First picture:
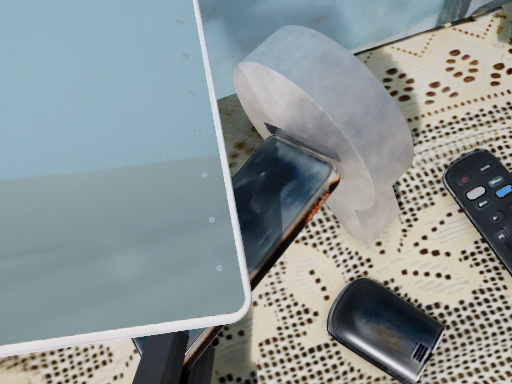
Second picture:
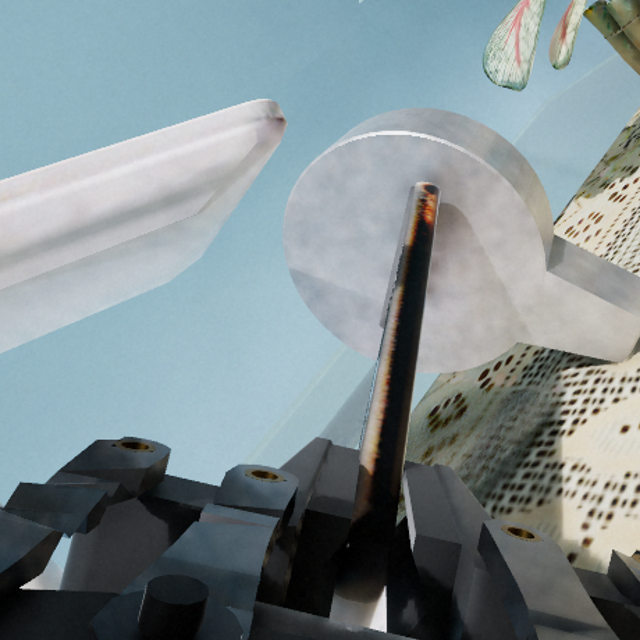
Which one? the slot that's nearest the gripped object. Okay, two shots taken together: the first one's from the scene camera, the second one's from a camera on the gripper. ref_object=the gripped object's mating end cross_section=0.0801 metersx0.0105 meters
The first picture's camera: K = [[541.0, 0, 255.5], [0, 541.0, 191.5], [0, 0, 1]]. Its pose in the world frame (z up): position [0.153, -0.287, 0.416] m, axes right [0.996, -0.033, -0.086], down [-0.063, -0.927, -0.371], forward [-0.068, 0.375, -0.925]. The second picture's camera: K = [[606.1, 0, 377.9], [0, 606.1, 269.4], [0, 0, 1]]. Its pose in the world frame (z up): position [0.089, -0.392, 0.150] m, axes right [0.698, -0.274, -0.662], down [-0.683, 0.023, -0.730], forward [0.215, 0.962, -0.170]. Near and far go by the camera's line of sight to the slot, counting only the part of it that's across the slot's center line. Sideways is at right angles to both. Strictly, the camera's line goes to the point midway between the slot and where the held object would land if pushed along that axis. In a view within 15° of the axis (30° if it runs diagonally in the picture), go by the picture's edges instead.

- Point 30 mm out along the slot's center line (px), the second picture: (384, 298)

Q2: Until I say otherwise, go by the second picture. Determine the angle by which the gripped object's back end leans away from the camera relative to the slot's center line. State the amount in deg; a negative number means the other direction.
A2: 1
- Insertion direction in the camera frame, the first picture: [0.71, -0.67, 0.20]
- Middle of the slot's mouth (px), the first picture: (299, 140)
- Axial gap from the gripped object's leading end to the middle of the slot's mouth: 3.6 mm
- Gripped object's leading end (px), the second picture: (411, 251)
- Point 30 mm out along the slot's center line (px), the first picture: (267, 170)
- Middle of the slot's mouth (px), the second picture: (405, 265)
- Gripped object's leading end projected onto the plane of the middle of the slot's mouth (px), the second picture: (414, 247)
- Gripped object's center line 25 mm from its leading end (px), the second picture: (405, 285)
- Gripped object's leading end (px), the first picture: (306, 150)

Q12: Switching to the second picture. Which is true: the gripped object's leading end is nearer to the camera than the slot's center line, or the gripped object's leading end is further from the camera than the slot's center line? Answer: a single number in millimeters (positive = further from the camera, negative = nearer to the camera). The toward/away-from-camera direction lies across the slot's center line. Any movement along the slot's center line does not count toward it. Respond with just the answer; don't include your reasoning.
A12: -10.7

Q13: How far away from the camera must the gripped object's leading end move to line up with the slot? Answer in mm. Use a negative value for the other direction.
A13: 10.7
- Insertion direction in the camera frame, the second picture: [0.33, -0.49, 0.81]

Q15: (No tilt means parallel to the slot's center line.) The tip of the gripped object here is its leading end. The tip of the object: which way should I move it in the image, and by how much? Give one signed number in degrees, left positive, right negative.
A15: -12°

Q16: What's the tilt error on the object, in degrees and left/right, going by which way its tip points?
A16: 12° left

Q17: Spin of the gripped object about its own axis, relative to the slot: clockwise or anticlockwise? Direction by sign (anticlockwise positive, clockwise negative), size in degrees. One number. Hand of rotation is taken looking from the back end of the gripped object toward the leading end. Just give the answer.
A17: 0
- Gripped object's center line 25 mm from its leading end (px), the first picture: (282, 180)
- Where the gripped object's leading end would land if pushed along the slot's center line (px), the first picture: (310, 146)

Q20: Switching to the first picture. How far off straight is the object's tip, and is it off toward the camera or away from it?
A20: 10°, toward the camera

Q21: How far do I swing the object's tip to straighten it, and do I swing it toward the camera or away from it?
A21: 10°, away from the camera
